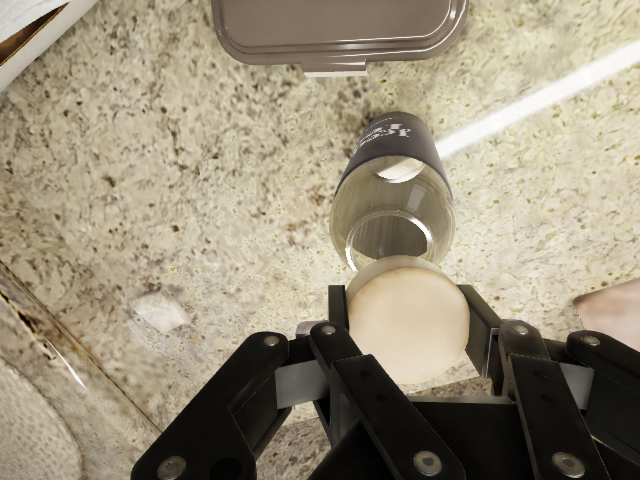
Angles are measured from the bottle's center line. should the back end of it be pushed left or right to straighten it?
left

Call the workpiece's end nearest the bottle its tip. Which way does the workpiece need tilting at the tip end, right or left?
Right

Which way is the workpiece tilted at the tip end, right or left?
Left

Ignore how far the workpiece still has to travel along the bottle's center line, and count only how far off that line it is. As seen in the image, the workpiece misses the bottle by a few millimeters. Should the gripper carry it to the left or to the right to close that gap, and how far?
To the left, 5 mm

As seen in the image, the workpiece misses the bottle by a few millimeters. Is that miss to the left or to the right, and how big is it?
To the right, 5 mm

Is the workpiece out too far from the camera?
Yes

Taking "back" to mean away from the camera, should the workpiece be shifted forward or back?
forward

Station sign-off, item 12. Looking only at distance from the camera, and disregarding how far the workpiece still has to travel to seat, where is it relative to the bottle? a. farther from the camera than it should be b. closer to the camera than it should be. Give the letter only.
a

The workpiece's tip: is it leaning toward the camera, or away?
away

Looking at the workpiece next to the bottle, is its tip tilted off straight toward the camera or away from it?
Its tip is tilted off away from the camera.
